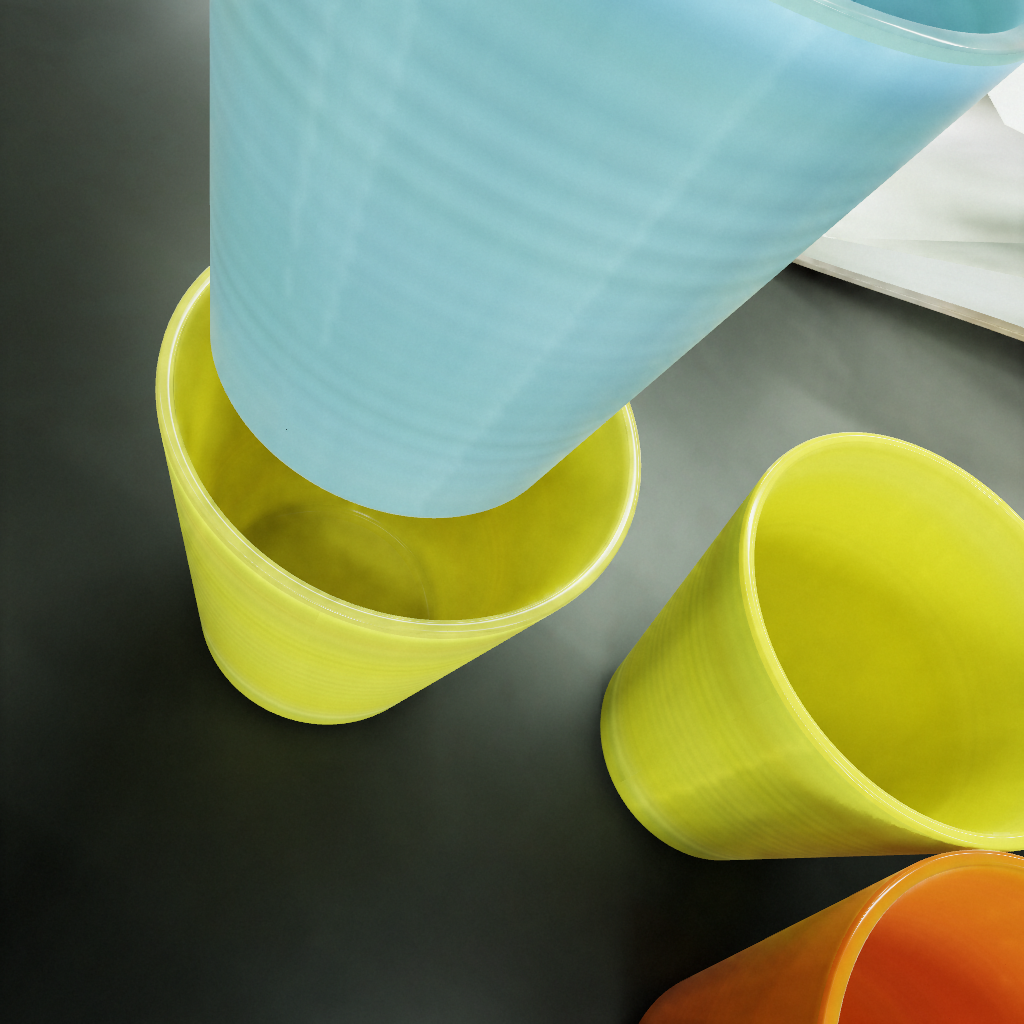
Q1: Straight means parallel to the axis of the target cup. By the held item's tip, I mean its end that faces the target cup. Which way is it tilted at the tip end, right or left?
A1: left

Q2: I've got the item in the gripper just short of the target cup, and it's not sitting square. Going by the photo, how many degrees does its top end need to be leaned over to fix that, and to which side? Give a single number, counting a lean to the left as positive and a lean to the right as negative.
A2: 2°

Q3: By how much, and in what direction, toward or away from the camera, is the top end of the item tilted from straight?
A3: 4° away from the camera

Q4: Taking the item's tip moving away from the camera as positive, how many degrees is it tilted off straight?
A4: -4°

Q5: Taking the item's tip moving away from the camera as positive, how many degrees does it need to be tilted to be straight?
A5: 4°

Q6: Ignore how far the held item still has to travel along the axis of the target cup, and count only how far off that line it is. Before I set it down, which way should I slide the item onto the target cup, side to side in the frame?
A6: Right
